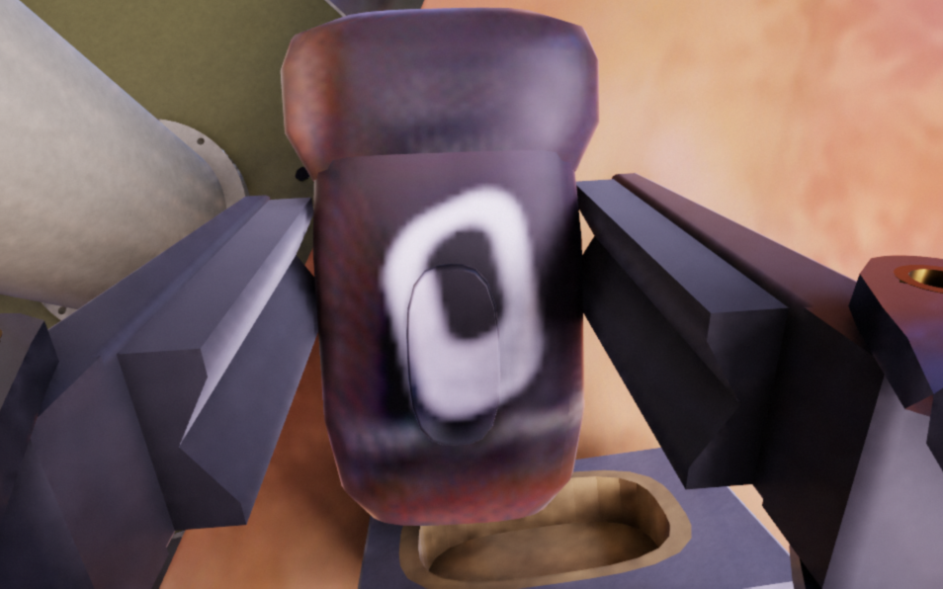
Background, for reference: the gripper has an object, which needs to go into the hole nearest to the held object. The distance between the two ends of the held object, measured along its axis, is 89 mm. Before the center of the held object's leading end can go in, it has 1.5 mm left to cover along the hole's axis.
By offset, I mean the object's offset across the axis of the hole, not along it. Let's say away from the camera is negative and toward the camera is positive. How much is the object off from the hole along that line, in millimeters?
-5.6 mm
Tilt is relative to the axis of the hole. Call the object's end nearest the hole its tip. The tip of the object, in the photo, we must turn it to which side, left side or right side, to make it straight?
right
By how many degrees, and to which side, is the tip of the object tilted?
5° to the left
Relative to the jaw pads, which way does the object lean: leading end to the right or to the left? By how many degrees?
Left, 1°
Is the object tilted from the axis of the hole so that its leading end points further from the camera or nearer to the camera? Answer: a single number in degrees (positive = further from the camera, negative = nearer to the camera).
-6
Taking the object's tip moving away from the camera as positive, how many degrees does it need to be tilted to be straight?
6°
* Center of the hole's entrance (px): (540, 523)
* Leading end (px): (458, 506)
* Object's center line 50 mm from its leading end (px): (448, 248)
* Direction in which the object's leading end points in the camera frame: [0.04, 0.99, 0.10]
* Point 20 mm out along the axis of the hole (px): (528, 423)
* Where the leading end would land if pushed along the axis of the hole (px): (459, 513)
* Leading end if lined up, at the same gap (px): (539, 516)
